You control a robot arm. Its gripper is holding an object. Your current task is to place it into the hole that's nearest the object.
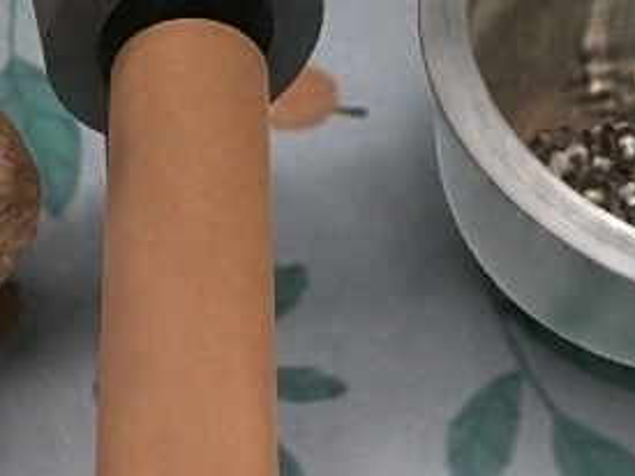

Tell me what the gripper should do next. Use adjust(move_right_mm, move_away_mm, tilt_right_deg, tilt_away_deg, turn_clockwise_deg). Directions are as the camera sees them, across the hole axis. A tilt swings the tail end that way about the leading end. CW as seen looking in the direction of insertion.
adjust(0.8, -2.6, 11, 2, 0)
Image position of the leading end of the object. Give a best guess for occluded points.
[189, 77]
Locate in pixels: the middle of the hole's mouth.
[185, 44]
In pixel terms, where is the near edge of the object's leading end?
[173, 14]
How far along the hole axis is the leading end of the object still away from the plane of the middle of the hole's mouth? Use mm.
4.6 mm
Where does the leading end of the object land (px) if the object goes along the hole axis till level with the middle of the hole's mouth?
[184, 57]
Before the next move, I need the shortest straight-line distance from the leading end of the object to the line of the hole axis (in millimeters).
2.7 mm
